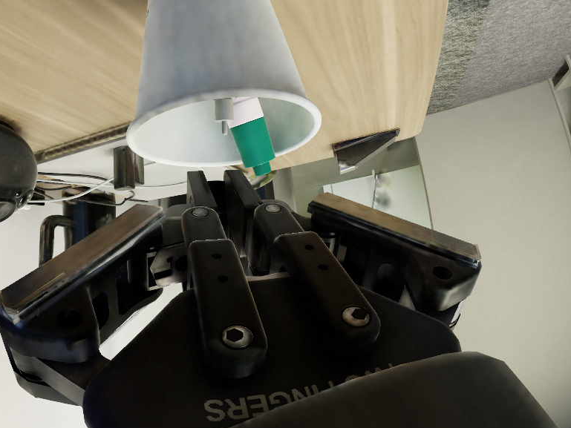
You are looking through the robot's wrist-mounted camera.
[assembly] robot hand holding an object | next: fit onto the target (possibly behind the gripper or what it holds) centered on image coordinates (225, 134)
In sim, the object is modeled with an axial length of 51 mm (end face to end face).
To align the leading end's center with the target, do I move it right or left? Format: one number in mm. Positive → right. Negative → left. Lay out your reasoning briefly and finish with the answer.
Leading end at [212, 183], target at [225, 134]
Gap along the axis ≈ 23.0 mm
Pushed straight on, it lands at [207, 134]
Its miss has a component of 17.3 px left
Scale that way ≈ 2.17 px/mm
Offset = 17.3 / 2.17 = 8.0 mm
Answer: 8.0
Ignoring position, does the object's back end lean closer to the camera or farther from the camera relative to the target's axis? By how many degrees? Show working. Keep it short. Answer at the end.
If it were straight, the object would be seen about 77° from end-on
It's seen about 79° from end-on
Its back end leans 79 - 77 = 2° farther from the camera, so its leading end points closer to the camera
Answer: 2° farther
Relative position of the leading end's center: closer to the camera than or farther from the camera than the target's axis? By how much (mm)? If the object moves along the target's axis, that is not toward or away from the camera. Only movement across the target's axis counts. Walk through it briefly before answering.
Leading end at [212, 183], target at [225, 134]
Gap along the axis ≈ 23.0 mm
Pushed straight on, it lands at [207, 134]
Its miss has a component of 2.4 px closer to the camera
Scale that way ≈ 0.75 px/mm
Offset = 2.4 / 0.75 = 3.2 mm
Answer: 3.2 mm closer
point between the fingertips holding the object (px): [213, 190]
